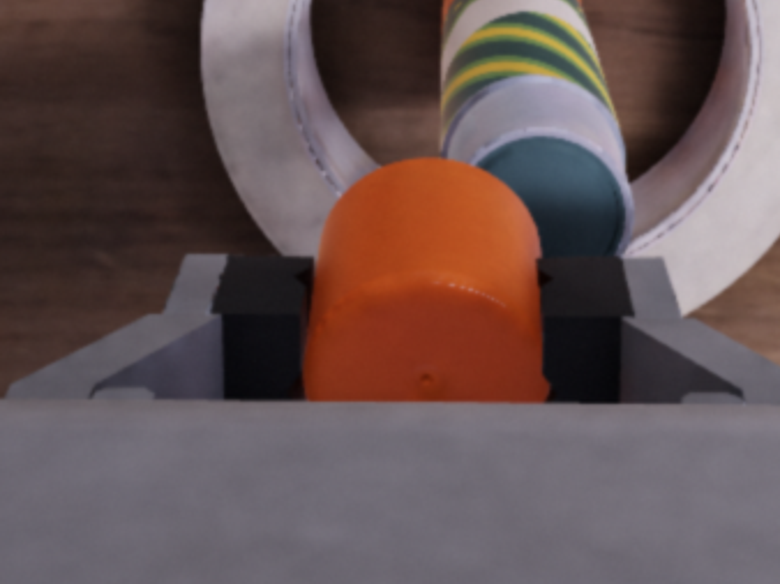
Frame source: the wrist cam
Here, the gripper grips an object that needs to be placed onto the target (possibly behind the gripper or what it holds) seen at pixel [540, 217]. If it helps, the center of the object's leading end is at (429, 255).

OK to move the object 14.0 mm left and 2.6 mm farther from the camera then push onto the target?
Not yet. That move goes the wrong way. Swing the object's rear end 8° closer to the camera, pivoting on its leading end. Move the object 14.0 mm right and 2.6 mm farther from the camera. Then push it straight on.
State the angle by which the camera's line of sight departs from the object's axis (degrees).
33
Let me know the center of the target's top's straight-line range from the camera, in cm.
21.1 cm
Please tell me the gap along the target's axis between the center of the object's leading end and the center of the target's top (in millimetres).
15.5
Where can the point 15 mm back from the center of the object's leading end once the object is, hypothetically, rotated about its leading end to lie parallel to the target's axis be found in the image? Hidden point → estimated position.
(428, 313)
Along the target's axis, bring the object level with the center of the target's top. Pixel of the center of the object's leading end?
(431, 204)
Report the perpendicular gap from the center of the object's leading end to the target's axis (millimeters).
14.3
